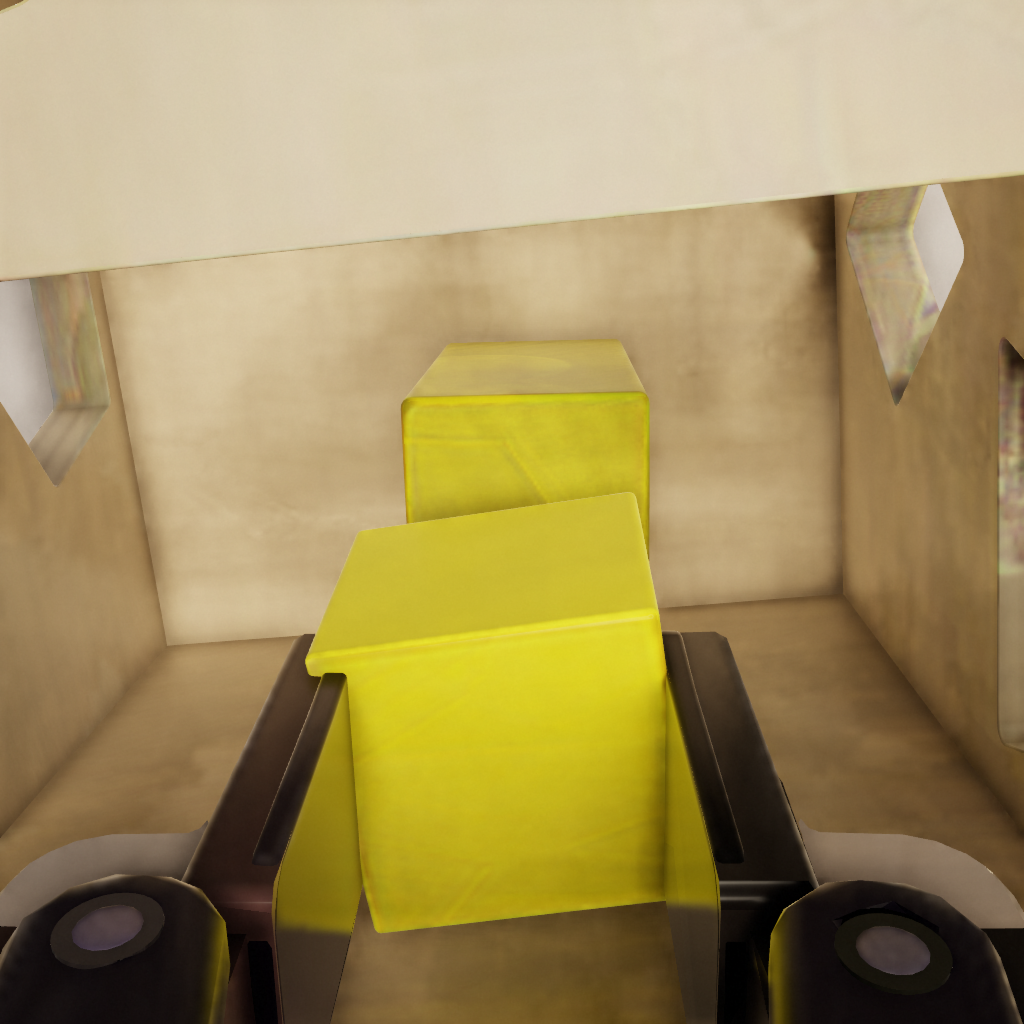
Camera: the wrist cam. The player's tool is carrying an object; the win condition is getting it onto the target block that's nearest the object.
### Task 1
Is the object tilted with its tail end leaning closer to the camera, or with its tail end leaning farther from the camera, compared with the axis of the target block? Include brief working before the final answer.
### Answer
Leading end at (516, 632)
20 mm back along its center line: (510, 733)
If it were straight, that would be at (509, 711)
The difference has a component of 22.4 px farther from the camera
At about 10.03 px/mm, that's 22.4 / 10.03 = 2.2 mm
Its tail end leans asin(2.2 / 20) = 6° that way, so its leading end points closer to the camera
So: Farther
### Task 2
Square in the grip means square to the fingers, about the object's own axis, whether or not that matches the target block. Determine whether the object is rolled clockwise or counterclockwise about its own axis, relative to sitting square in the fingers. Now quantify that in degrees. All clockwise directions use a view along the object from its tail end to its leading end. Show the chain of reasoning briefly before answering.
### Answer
Across its leading end, its midline runs from (383, 650) to (651, 614)
Square in the fingers, that would run from (381, 632) to (652, 633)
So it's rolled about 9° counterclockwise
So: Counterclockwise, 9°
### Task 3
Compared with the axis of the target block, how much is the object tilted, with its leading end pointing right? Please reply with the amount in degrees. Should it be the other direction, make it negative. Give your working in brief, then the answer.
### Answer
Leading end at (516, 632)
20 mm back along its center line: (510, 733)
If it were straight, that would be at (509, 711)
The difference has a component of 2.8 px right
At about 10.93 px/mm, that's 2.8 / 10.93 = 0.3 mm
Its tail end leans asin(0.3 / 20) = 1° that way, so its leading end points left
So: -1
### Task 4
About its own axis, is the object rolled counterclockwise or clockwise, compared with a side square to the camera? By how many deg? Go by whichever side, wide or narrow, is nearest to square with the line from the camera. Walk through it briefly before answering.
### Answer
Across its leading end, its midline runs from (383, 650) to (651, 614)
Square to the camera, that would run from (380, 625) to (652, 640)
So it's rolled about 12° counterclockwise
So: Counterclockwise, 12°
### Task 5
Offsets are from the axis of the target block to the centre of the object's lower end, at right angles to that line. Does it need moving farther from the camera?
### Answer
No.
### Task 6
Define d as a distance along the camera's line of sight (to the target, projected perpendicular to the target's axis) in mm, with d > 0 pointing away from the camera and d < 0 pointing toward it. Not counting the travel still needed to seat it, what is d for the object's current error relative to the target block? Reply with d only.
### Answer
9.0
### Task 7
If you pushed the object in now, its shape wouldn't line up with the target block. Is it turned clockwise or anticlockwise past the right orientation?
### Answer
It's turned anticlockwise past it.
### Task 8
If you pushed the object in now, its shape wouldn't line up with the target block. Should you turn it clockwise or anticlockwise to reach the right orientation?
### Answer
Turn it clockwise.
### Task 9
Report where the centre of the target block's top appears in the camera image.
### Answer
(527, 516)
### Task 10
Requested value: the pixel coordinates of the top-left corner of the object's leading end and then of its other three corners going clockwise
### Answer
(355, 529), (634, 489), (667, 730), (409, 762)
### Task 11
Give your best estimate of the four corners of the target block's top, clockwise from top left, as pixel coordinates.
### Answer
(397, 398), (651, 392), (650, 629), (410, 633)
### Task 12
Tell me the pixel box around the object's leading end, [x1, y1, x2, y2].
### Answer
[355, 489, 667, 762]
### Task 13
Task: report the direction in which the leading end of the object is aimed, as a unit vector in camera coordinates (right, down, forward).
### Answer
[0.03, -0.37, 0.93]
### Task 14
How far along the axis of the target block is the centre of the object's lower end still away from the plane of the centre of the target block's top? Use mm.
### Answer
15.0 mm
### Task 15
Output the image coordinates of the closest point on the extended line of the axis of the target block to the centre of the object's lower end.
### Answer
(524, 553)
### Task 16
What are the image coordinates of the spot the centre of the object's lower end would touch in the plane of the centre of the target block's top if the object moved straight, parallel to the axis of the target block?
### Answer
(520, 588)
